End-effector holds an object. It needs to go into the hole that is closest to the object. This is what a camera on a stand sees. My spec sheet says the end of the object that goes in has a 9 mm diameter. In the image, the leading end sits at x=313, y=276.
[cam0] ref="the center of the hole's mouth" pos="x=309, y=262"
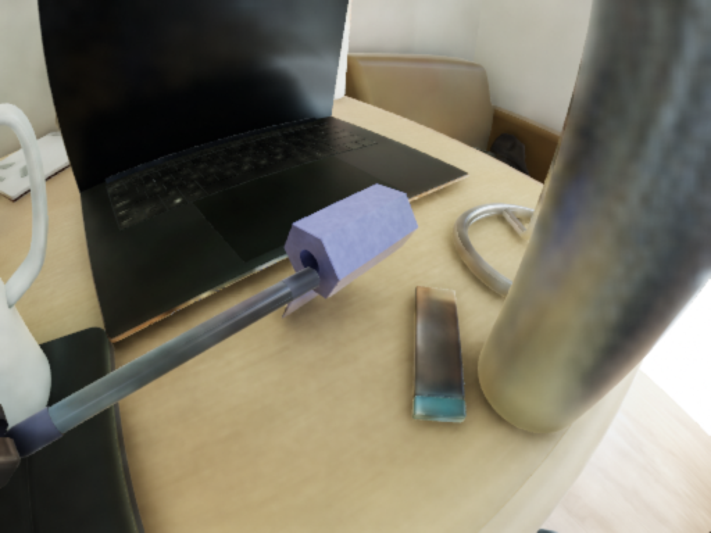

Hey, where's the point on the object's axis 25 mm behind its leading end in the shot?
x=265, y=303
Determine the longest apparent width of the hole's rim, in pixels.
29 px
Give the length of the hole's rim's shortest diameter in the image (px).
14 px
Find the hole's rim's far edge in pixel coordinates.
x=303, y=266
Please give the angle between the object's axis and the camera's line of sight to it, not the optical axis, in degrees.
55.8°
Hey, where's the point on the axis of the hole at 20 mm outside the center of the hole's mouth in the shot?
x=271, y=285
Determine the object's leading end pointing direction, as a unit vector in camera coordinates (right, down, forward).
[0.65, -0.38, 0.66]
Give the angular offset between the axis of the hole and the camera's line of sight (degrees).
60.0°
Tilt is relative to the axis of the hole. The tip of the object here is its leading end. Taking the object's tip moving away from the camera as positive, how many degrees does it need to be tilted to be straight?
-4.7°
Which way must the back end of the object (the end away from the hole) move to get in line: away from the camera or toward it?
Away from the camera
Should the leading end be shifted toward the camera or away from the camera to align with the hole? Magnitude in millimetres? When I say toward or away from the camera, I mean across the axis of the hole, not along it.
Away, 1.5 mm
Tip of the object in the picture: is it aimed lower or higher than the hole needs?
lower
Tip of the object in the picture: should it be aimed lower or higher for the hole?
higher
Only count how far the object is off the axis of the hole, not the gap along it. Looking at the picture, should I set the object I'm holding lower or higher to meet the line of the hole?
higher
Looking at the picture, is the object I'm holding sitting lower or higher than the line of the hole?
lower
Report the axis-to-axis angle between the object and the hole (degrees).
5.5°
